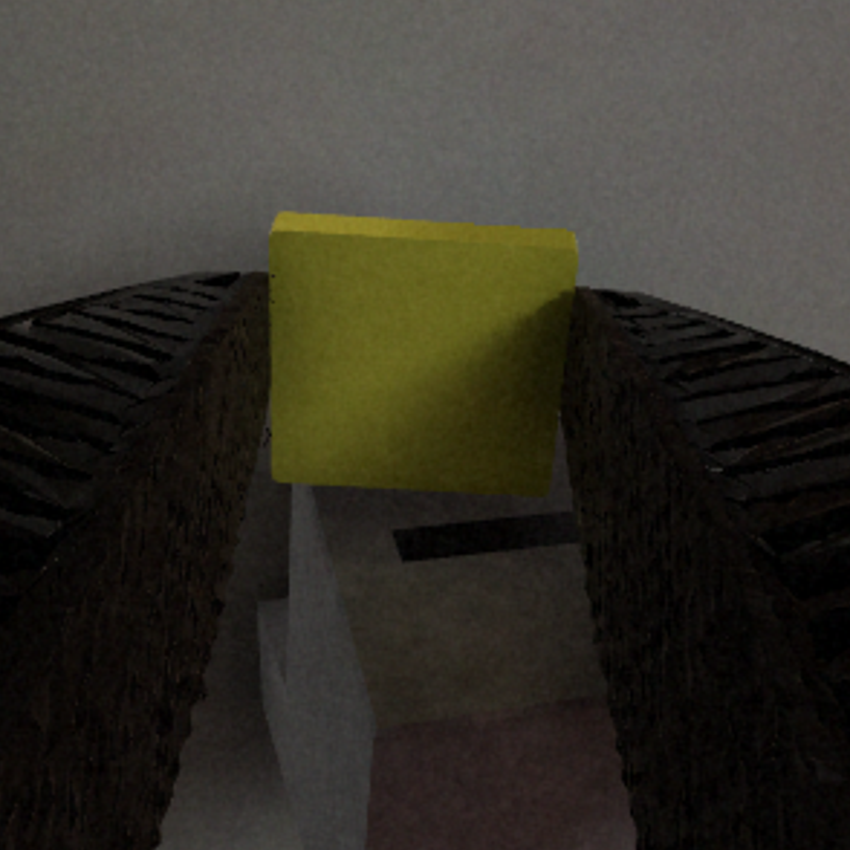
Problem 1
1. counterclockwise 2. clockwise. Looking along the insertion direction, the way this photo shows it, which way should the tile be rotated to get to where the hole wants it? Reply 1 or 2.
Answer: 1

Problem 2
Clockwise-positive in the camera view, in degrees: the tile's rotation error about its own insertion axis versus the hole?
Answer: 16°

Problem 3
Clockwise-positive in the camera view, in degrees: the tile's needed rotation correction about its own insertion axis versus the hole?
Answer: -16°

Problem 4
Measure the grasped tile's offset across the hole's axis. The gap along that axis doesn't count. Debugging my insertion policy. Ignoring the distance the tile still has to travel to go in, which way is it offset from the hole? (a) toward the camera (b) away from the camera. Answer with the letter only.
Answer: a

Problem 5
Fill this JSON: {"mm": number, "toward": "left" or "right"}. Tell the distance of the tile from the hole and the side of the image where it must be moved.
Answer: {"mm": 11.7, "toward": "right"}

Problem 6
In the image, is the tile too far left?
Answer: Yes

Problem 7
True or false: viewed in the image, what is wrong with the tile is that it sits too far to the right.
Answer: False
